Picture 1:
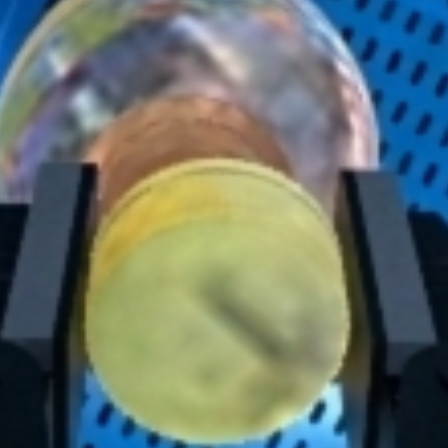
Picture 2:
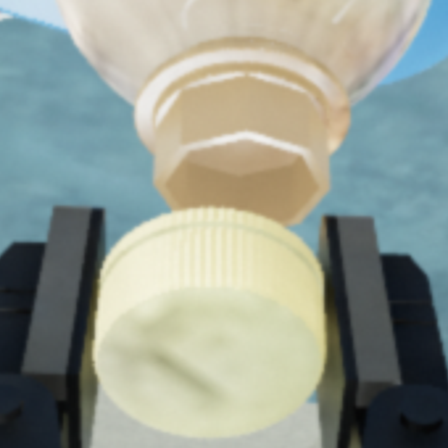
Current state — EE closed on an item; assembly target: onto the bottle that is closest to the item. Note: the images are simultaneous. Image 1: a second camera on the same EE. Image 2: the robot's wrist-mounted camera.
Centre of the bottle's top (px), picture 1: (184, 227)
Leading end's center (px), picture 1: (216, 274)
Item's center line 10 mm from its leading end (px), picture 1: (216, 315)
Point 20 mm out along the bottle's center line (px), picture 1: (181, 263)
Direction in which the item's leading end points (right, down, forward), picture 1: [-0.08, -0.26, 0.96]
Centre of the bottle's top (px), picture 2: (241, 186)
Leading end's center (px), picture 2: (211, 291)
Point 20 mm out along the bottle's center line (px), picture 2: (242, 306)
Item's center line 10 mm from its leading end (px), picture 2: (211, 345)
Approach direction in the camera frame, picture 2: [-0.03, -0.84, 0.55]
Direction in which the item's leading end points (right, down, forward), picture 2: [-0.04, -0.69, 0.73]
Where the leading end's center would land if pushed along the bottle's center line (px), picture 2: (212, 179)
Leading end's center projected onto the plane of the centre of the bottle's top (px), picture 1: (215, 239)
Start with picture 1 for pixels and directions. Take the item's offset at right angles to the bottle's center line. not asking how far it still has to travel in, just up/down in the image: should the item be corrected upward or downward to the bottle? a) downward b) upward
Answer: b
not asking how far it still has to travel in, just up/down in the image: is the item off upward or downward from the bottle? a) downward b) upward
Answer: a
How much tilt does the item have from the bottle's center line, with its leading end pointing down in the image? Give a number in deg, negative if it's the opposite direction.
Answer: -14
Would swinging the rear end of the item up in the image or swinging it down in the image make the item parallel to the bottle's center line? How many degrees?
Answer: 14° up
